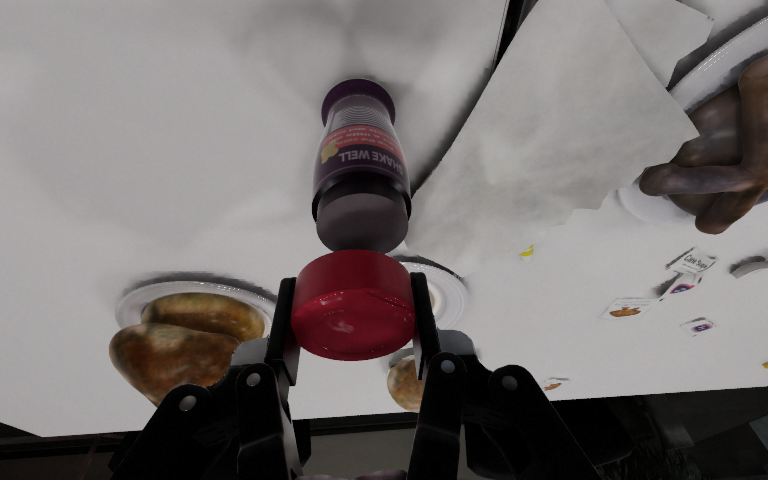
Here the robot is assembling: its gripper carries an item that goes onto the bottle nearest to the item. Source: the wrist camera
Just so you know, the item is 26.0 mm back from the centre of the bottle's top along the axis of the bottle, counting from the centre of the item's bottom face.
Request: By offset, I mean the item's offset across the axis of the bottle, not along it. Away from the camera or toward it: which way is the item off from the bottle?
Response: away

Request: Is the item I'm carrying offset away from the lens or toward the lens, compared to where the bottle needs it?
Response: It's offset away from the lens.

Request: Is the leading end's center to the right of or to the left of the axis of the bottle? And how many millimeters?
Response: left, 4.2 mm

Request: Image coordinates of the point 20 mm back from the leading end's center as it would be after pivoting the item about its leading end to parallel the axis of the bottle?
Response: [355, 332]

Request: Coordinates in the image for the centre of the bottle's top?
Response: [362, 229]

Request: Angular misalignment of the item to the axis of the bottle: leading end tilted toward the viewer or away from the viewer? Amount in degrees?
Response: away, 3°

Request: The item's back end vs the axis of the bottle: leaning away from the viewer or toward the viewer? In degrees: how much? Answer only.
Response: toward, 3°

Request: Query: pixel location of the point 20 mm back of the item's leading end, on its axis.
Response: [355, 330]

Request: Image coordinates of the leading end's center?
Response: [354, 289]

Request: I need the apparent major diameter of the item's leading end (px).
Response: 117 px

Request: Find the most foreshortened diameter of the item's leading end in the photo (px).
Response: 73 px

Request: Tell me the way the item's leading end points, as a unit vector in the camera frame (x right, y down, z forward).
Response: [-0.07, -0.69, 0.72]

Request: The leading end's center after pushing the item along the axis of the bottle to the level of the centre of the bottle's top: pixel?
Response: [354, 244]

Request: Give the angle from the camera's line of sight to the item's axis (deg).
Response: 52°

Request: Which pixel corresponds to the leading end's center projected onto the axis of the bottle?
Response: [364, 274]
